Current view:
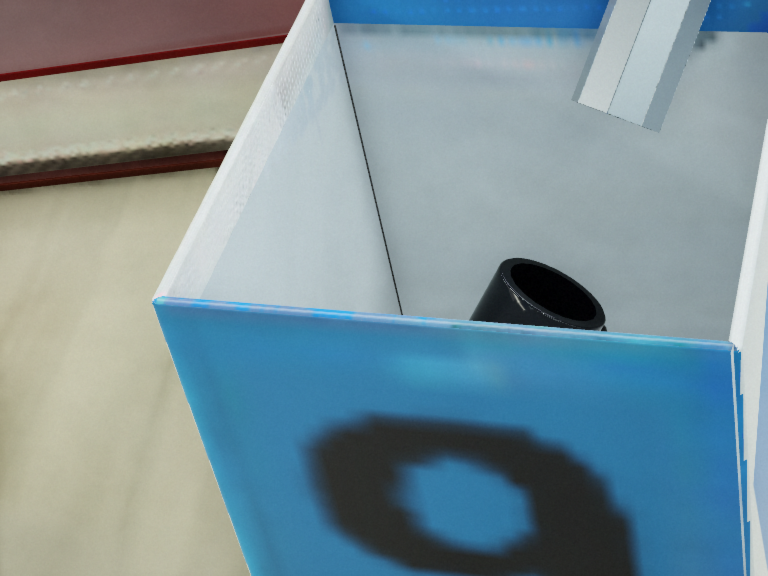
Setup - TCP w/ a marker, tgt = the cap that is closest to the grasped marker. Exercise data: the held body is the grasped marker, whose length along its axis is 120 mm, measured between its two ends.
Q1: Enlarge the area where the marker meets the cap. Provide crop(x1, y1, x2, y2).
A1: crop(310, 0, 760, 450)
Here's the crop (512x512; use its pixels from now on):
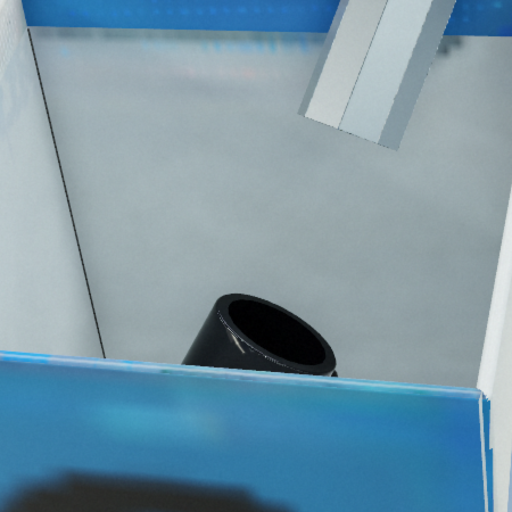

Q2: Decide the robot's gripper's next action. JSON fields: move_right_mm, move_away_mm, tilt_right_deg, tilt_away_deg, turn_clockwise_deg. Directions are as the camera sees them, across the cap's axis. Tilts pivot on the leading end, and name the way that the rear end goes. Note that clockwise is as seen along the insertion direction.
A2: {"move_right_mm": 6.1, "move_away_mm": 4.4, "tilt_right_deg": 9, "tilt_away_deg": -17, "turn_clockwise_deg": 0}

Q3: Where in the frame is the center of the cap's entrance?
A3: (277, 332)

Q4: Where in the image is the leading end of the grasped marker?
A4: (346, 132)

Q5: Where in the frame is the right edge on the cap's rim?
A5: (325, 359)

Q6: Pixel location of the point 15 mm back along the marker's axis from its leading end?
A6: (382, 39)

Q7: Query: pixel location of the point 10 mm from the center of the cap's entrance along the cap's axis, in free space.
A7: (306, 282)

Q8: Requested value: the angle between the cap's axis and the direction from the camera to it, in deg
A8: 67.7°

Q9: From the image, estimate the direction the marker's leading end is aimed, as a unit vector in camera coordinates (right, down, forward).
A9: [-0.35, 0.93, 0.13]

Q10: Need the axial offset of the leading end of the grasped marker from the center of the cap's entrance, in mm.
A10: 36 mm

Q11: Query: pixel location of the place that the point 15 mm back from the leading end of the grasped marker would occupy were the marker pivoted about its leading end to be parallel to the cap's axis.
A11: (395, 47)

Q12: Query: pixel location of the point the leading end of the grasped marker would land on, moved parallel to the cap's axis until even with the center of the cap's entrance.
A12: (238, 322)

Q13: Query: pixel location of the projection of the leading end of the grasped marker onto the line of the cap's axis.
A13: (386, 145)
